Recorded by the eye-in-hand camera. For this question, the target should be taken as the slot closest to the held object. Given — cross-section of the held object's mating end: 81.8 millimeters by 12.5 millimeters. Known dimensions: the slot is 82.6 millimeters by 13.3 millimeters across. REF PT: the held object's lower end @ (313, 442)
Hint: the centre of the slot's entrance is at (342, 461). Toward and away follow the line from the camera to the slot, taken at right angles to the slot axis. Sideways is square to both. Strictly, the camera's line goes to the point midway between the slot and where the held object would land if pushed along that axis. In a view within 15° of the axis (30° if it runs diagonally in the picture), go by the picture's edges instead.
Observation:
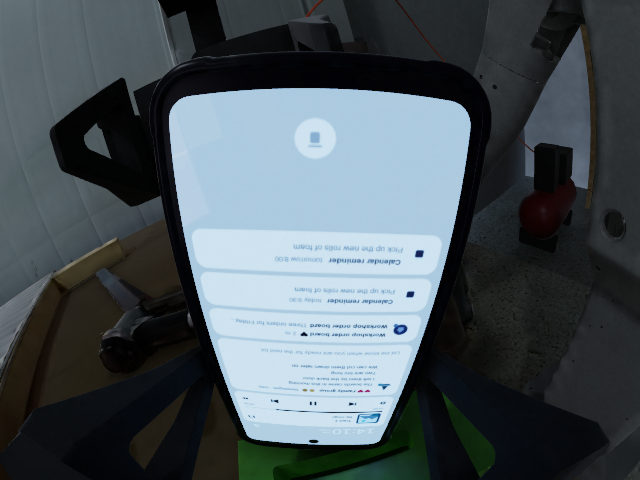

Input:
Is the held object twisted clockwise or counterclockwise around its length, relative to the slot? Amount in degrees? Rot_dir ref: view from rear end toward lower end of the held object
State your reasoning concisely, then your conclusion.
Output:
Across its lower end, its midline runs from (254, 437) to (373, 441)
Matched to the slot, that would run from (254, 448) to (371, 430)
So it's rolled about 13° clockwise
Final answer: clockwise, 13 degrees

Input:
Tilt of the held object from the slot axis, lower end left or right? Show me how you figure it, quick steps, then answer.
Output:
Lower end at (313, 442)
50 mm back along its center line: (314, 399)
If it were straight, that would be at (284, 400)
The difference has a component of 25.5 px right
At about 2.27 px/mm, that's 25.5 / 2.27 = 11.2 mm
Its rear end leans asin(11.2 / 50) = 13° that way, so its lower end points left
Final answer: left

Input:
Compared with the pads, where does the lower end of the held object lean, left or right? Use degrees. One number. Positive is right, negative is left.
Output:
0

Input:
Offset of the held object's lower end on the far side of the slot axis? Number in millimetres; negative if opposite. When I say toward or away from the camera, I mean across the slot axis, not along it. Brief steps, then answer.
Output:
Lower end at (313, 442), slot at (342, 461)
Gap along the axis ≈ 10.5 mm
Pushed straight in, it lands at (318, 448)
Its miss has a component of 23.3 px to the far side
Scale that way ≈ 1.5 px/mm
Offset = 23.3 / 1.5 = 15.5 mm
Final answer: 15.5

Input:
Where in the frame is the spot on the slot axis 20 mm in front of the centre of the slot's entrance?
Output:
(335, 450)

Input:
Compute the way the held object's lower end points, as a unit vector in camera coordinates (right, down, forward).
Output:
[-0.02, 0.89, 0.45]

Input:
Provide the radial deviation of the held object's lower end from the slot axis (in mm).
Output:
17.0 mm
